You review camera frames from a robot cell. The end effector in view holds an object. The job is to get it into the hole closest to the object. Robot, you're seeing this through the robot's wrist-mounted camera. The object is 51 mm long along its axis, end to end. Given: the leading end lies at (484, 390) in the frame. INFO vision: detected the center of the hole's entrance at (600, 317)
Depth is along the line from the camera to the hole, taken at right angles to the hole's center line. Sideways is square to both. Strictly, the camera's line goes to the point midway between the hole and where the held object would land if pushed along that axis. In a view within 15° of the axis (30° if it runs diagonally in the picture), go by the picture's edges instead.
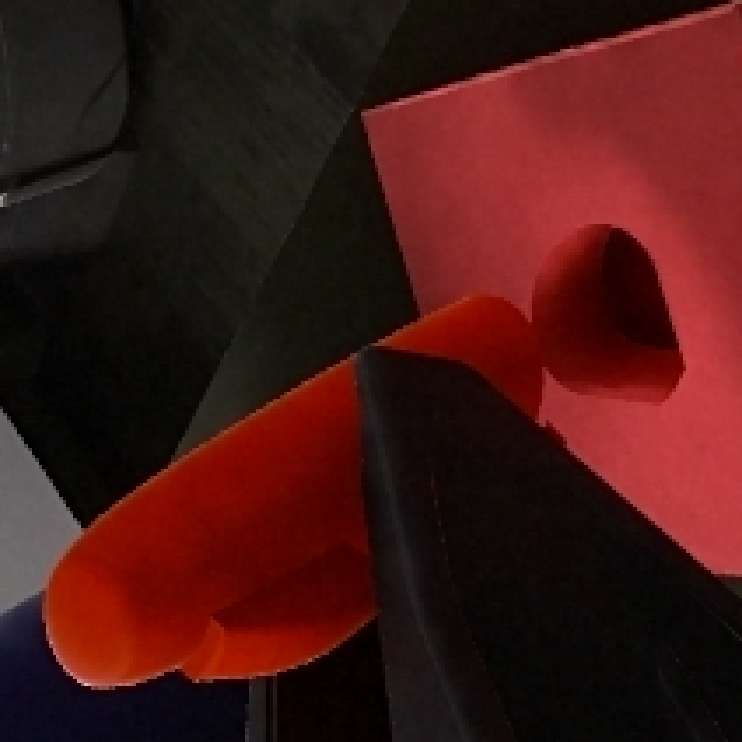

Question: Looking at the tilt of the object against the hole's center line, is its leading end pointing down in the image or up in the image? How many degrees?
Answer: 0°

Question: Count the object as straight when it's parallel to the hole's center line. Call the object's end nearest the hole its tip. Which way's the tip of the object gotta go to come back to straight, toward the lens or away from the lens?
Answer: Toward

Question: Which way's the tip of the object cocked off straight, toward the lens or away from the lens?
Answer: Away
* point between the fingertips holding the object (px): (370, 418)
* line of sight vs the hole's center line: 42°
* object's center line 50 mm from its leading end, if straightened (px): (74, 646)
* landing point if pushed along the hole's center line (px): (600, 318)
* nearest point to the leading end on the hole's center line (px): (483, 389)
